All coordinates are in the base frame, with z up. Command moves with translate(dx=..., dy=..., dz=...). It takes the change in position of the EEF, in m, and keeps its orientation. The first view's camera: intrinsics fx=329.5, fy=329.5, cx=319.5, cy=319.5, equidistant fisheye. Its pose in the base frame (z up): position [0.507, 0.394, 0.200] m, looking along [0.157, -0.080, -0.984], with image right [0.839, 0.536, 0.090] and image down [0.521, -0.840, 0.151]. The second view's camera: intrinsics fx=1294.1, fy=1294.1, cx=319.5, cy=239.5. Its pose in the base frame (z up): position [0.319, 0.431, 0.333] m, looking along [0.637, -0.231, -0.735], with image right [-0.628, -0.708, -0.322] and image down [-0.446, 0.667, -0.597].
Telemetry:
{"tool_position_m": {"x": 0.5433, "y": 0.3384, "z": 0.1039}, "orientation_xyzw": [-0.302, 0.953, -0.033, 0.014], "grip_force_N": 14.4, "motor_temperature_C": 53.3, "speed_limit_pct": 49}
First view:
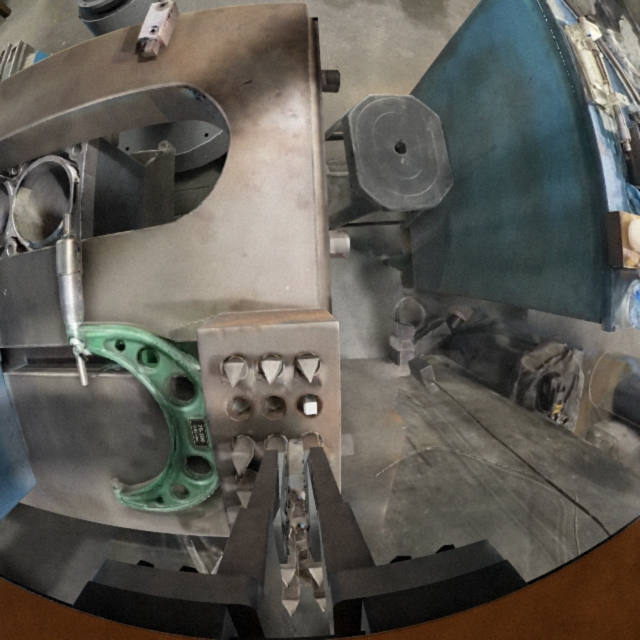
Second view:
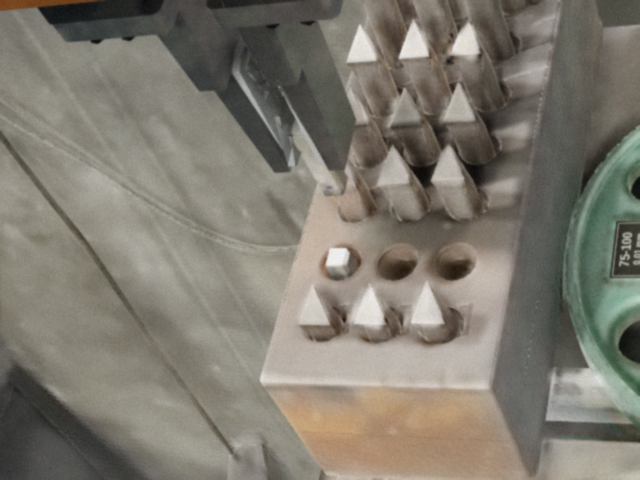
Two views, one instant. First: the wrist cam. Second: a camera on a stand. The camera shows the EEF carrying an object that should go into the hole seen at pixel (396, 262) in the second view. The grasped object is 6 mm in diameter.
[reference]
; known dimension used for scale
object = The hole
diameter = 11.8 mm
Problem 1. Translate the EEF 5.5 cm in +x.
translate(dx=0.0550, dy=0.0000, dz=0.0000)
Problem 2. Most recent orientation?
[-0.302, 0.953, -0.033, 0.014]
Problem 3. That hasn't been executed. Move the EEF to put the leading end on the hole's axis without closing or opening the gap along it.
translate(dx=-0.0103, dy=-0.0016, dz=0.0000)
